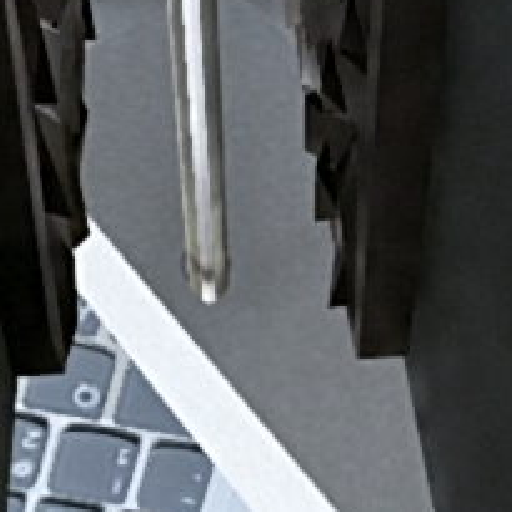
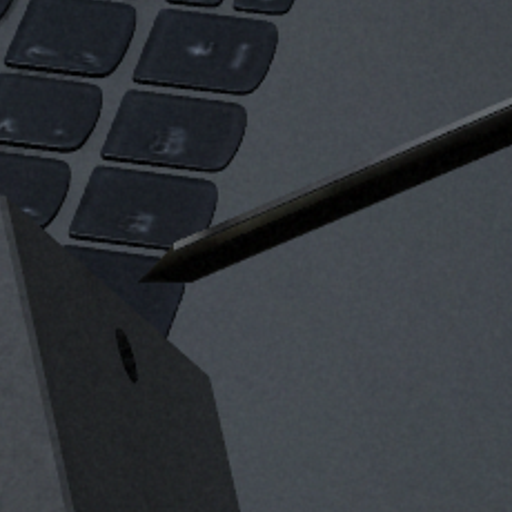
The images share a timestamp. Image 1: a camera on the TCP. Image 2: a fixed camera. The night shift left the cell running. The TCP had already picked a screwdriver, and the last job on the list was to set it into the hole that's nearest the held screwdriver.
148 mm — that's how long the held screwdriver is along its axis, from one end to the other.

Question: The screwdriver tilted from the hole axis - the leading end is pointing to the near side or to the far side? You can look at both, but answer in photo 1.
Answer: Far side
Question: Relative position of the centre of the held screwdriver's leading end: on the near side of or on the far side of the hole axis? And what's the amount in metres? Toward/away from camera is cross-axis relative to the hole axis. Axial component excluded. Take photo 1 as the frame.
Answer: Near side, 0.0078 m
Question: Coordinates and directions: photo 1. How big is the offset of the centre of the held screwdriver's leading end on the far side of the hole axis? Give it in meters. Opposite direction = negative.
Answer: -0.0078
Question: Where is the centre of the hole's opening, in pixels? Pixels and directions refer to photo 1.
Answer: (205,266)
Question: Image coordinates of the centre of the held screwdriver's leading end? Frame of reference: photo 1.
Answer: (211,306)
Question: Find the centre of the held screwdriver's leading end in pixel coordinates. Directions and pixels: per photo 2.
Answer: (137,282)
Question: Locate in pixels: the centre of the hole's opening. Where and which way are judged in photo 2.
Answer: (126,353)
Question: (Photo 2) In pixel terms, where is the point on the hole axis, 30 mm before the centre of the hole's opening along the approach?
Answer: (413,267)
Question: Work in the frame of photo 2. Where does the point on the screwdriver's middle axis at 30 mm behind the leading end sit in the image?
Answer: (416,163)
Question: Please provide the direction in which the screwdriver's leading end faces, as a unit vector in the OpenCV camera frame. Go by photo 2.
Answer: [-0.90, 0.38, 0.22]
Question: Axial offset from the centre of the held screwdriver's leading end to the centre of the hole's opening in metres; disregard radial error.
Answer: 0.0041 m
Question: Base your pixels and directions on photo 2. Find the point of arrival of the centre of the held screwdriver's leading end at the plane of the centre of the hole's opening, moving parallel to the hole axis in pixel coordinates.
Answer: (97,294)
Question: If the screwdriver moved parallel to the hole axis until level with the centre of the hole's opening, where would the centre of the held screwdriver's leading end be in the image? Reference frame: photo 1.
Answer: (209,329)
